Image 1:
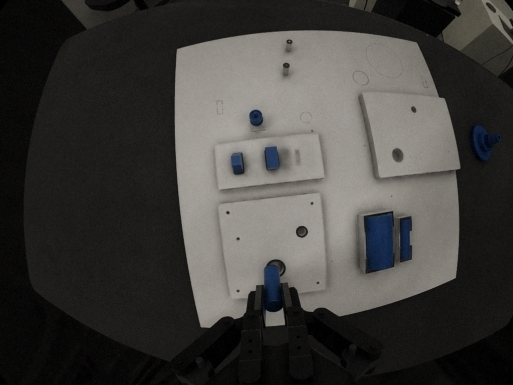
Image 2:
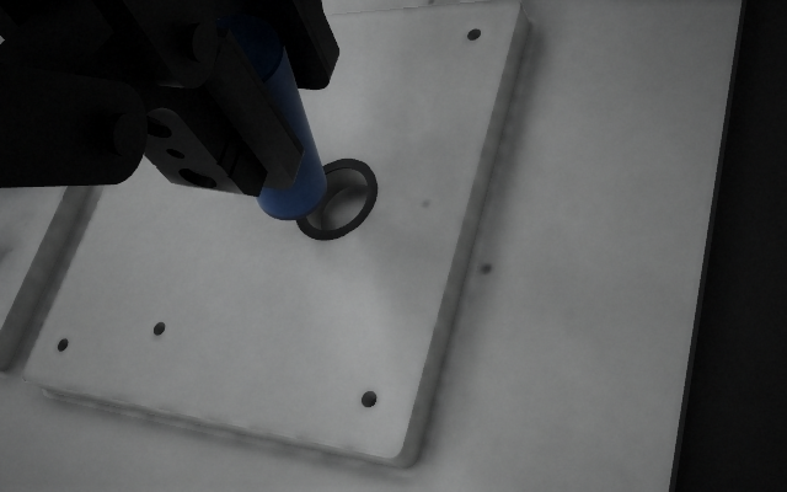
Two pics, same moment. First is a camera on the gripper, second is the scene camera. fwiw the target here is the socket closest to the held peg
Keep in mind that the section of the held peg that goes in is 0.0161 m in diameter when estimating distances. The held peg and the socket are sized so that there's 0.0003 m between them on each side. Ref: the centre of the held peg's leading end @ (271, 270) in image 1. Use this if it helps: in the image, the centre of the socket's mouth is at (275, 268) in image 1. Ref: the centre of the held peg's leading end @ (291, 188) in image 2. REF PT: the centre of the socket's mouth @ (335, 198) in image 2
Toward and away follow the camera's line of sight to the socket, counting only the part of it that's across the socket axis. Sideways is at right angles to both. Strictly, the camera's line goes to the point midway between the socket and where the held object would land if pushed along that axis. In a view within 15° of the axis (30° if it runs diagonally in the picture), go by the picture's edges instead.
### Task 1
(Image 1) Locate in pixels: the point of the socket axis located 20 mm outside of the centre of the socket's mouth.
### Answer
(276, 275)
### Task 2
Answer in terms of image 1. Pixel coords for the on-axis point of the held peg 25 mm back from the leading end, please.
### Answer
(272, 286)
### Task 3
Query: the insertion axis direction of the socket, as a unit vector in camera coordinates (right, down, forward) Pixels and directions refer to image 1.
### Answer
[0.06, 0.03, 1.00]
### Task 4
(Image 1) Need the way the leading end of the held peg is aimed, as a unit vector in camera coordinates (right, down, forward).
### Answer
[0.01, -0.33, 0.94]
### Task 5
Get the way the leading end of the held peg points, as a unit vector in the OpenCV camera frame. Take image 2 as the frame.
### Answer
[0.07, 0.40, 0.92]
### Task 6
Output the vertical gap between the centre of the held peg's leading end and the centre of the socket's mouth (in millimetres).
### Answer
12.3
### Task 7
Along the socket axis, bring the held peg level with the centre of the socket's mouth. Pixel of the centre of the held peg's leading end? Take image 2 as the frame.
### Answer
(318, 215)
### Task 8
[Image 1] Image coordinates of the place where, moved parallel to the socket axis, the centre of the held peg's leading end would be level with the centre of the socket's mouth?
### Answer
(271, 266)
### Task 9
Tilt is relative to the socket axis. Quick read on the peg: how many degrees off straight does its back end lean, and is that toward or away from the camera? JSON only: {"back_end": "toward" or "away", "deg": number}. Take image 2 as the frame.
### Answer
{"back_end": "toward", "deg": 17}
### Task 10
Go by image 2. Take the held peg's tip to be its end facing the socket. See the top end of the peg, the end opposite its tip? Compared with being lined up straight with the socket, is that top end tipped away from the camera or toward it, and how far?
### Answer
Toward the camera, 17 degrees.
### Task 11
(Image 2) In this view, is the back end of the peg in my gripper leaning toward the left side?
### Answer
No
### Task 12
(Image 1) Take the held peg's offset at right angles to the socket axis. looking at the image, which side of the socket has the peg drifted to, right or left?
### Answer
left
